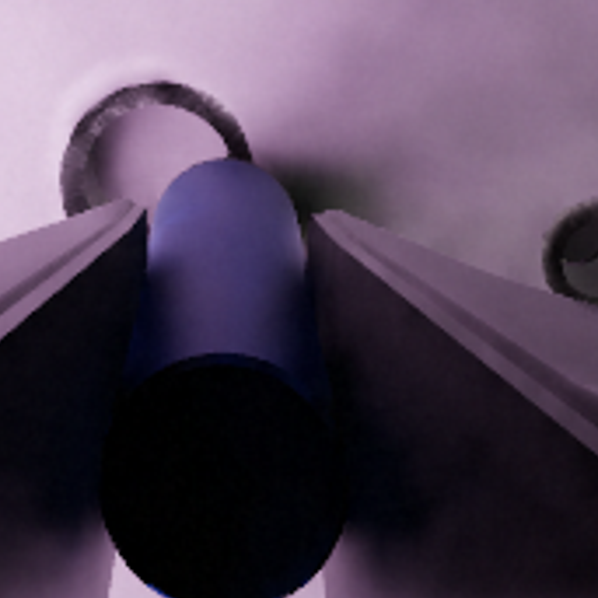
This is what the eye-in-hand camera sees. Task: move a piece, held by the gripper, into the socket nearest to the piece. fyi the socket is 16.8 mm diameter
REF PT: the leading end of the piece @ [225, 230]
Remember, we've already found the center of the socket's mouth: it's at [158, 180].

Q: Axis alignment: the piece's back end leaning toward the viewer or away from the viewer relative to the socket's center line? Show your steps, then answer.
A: Leading end at [225, 230]
30 mm back along its center line: [224, 352]
If it were straight, that would be at [223, 380]
The difference has a component of 28.2 px toward the viewer
At about 12.56 px/mm, that's 28.2 / 12.56 = 2.2 mm
Its back end leans asin(2.2 / 30) = 4° that way, so its leading end points away from the viewer
So: Toward

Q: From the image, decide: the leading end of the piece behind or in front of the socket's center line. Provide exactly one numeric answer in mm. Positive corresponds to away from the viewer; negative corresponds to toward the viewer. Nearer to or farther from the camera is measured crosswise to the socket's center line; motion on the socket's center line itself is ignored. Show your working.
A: Leading end at [225, 230], socket at [158, 180]
Gap along the axis ≈ 3.5 mm
Pushed straight in, it lands at [225, 218]
Its miss has a component of 30.3 px away from the viewer
Scale that way ≈ 8.99 px/mm
Offset = 30.3 / 8.99 = 3.4 mm
So: 3.4

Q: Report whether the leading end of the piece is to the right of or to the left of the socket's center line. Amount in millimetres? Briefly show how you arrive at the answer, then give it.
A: Leading end at [225, 230], socket at [158, 180]
Gap along the axis ≈ 3.5 mm
Pushed straight in, it lands at [225, 218]
Its miss has a component of 70.0 px to the right
Scale that way ≈ 9.04 px/mm
Offset = 70.0 / 9.04 = 7.7 mm
So: 7.7 mm right
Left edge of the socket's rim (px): [82, 172]
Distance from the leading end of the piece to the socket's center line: 8.4 mm
